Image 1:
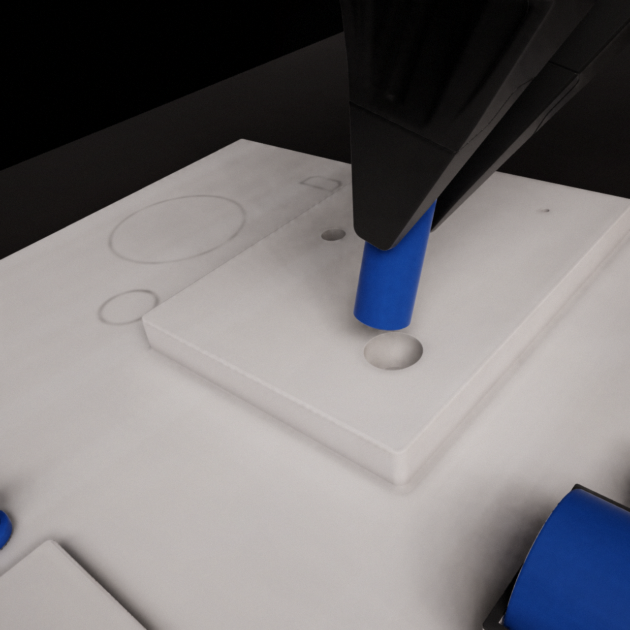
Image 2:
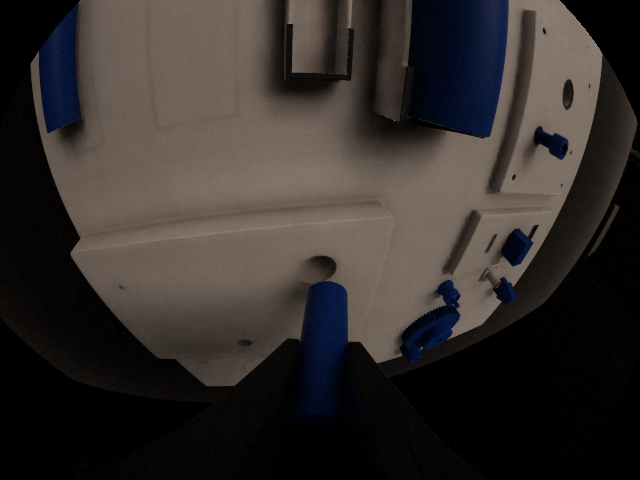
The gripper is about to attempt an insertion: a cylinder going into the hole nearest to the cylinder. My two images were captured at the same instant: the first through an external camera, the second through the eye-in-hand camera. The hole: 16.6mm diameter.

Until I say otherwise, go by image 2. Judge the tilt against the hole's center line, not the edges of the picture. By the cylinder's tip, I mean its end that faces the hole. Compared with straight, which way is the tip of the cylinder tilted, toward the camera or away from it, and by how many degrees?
Away from the camera, 8°
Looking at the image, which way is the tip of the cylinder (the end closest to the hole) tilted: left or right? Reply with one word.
right
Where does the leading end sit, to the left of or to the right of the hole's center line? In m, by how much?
Right, 0.0013 m
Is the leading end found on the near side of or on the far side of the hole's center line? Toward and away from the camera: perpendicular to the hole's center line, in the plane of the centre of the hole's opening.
Far side
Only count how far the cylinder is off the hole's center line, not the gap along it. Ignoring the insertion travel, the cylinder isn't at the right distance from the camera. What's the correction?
Bring it closer to the camera.
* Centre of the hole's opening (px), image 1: [393, 350]
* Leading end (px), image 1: [381, 317]
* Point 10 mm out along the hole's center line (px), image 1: [391, 322]
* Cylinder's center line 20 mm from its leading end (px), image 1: [394, 250]
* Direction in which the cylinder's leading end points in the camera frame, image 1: [-0.12, 0.89, 0.45]
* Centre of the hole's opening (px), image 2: [317, 270]
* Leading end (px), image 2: [327, 294]
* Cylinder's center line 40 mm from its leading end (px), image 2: [320, 390]
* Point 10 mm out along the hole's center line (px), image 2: [322, 288]
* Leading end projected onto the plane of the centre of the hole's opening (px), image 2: [321, 272]
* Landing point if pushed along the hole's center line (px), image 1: [384, 351]
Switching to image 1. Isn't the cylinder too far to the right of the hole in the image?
No
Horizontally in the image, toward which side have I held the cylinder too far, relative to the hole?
The left.
